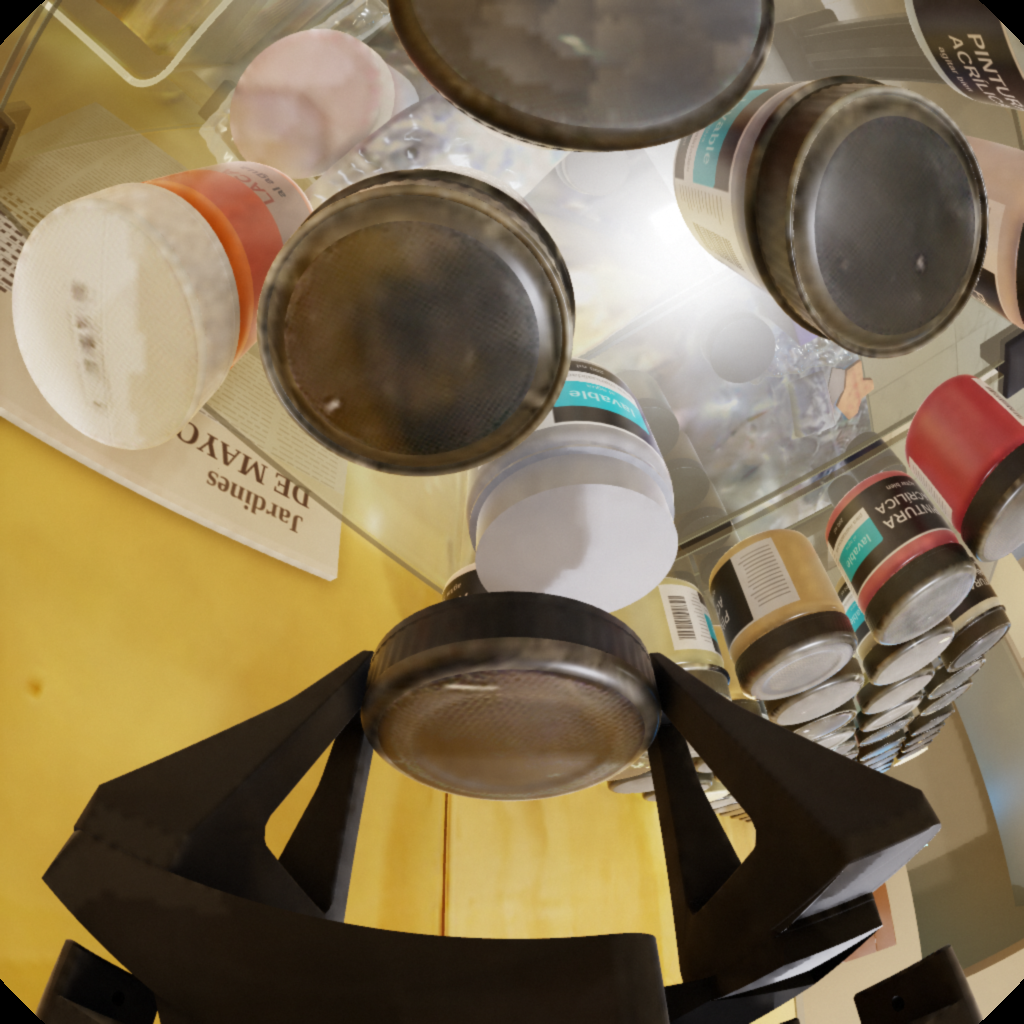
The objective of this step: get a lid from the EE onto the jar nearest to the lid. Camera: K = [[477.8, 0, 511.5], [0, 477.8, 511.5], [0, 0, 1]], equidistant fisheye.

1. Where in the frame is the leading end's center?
(511, 695)
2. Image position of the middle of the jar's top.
(578, 562)
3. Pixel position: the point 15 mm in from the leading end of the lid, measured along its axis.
(511, 748)
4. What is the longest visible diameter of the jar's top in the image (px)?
204 px
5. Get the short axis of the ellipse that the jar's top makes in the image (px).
133 px
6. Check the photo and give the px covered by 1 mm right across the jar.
3.4
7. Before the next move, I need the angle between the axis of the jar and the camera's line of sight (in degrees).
50 degrees
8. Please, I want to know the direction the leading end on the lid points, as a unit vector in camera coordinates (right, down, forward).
[-0.01, -0.54, 0.84]
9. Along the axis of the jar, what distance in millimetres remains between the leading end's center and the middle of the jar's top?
42 mm
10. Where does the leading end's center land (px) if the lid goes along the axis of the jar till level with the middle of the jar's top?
(508, 563)
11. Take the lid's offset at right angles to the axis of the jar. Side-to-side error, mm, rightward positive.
-21 mm
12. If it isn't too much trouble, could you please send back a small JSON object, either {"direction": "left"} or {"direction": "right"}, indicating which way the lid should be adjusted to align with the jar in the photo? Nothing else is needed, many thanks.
{"direction": "right"}
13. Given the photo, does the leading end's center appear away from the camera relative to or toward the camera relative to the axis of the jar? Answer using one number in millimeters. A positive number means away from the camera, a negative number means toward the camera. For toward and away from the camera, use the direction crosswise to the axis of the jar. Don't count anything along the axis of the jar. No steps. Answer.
-2
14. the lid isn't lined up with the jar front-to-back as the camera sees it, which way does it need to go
back, away from the camera
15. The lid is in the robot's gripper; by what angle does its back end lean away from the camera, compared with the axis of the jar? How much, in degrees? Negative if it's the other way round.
-11
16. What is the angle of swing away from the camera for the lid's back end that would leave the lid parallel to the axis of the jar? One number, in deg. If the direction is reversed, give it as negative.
11
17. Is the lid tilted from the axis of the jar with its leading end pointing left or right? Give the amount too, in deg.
left, 1 degree
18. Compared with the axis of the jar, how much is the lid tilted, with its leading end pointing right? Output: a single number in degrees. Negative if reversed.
-1
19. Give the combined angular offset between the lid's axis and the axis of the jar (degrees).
11 degrees
